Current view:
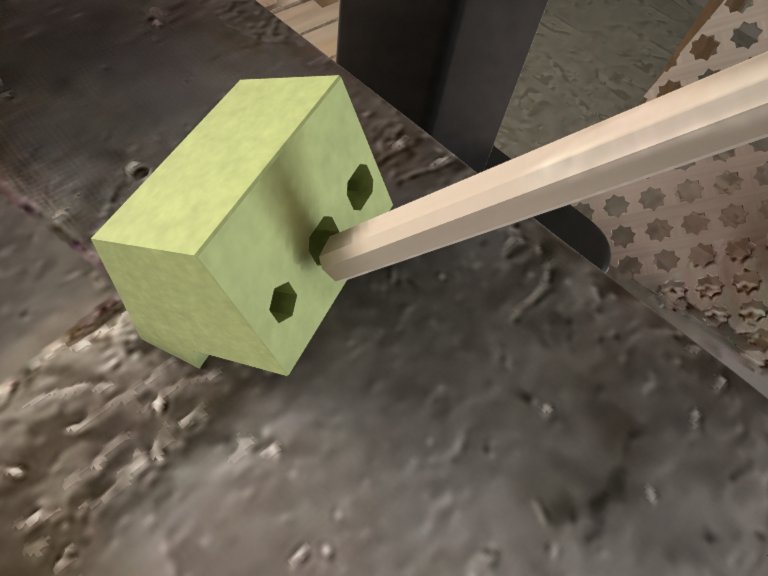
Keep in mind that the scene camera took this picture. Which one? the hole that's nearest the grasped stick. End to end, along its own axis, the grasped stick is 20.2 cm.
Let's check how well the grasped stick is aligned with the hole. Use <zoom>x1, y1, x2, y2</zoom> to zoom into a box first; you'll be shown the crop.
<zoom>240, 140, 500, 400</zoom>
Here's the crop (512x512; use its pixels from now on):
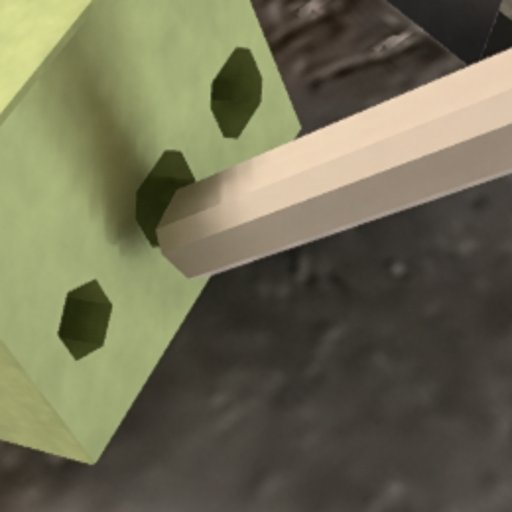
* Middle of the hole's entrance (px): [166, 198]
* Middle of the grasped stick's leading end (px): [191, 233]
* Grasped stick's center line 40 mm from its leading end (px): [471, 126]
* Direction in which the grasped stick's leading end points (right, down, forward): [-0.71, 0.22, 0.67]
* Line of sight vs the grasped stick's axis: 44 degrees
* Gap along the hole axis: 7 mm
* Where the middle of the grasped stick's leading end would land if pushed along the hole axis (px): [146, 227]
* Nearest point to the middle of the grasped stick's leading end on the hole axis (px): [210, 204]

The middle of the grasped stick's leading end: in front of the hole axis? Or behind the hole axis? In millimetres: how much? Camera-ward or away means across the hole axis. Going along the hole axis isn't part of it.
In front, 3 mm

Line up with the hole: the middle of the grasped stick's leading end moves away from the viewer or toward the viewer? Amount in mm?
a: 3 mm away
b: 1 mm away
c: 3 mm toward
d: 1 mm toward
a

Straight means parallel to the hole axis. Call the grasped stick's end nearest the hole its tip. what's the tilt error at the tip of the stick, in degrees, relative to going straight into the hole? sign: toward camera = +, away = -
-14°

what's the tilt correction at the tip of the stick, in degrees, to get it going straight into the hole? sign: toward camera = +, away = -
+14°

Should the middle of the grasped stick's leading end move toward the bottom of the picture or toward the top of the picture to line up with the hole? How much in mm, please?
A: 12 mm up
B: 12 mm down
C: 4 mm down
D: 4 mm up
D

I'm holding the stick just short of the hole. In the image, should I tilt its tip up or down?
Up

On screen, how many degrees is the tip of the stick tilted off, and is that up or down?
20°, down
